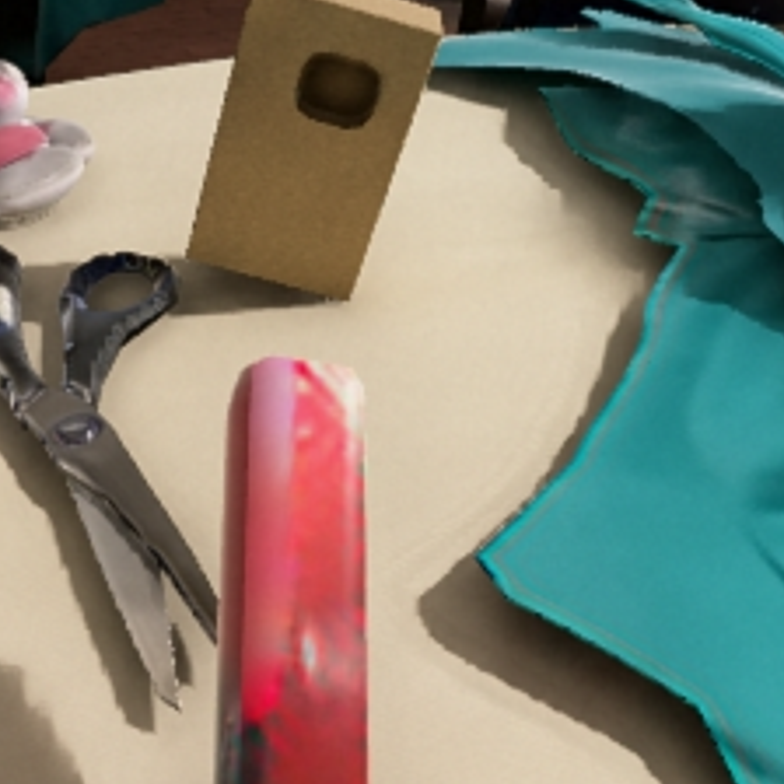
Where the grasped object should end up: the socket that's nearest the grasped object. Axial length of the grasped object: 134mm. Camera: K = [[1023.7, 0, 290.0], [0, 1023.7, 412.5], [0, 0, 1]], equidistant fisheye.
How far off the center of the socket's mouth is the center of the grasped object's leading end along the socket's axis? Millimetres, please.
Can't tell exactly at this size: about 119 to 149 mm. A closer look would help.
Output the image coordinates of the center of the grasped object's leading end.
(296, 373)
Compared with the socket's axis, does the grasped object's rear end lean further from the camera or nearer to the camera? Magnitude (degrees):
26.9° further
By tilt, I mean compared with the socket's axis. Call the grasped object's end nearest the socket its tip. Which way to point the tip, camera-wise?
Away from the camera.
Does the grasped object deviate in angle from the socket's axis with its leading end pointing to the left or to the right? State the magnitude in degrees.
6.6° left
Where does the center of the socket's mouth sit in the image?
(337, 91)
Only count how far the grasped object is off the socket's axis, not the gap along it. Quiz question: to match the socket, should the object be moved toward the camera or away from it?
Toward it
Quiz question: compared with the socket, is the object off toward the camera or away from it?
Away from it
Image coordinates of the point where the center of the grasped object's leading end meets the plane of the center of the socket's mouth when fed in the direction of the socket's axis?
(335, 101)
